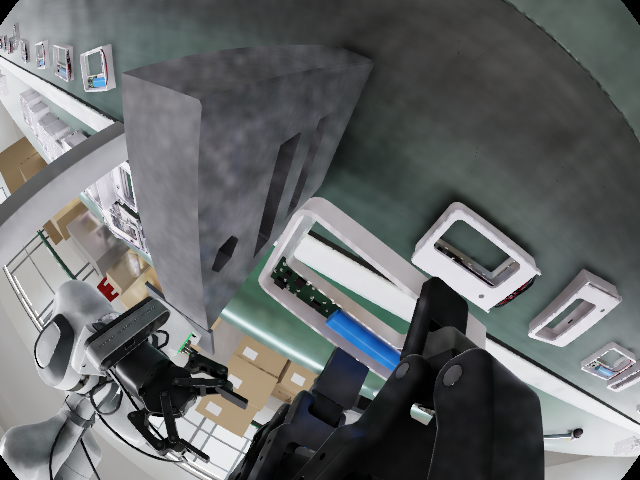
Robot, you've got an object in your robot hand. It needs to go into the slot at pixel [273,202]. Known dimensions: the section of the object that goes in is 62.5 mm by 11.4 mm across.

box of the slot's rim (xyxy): [253, 130, 301, 258]

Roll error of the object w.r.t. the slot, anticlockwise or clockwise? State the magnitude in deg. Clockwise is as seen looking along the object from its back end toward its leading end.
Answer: 2° clockwise
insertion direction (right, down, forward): [-0.87, -0.49, 0.04]
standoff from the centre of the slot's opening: 1.2 cm

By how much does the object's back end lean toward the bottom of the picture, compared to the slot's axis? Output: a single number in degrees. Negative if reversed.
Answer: 8

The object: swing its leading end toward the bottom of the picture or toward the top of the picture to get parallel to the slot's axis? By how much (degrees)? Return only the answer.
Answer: 8° down
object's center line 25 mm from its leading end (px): (324, 277)
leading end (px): (279, 243)

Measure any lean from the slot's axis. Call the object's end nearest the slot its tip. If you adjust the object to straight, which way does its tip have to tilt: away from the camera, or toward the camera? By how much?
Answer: Away from the camera, 3 degrees

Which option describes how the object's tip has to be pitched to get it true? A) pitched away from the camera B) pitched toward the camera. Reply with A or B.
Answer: A
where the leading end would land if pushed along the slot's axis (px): (257, 230)
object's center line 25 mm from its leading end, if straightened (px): (329, 271)
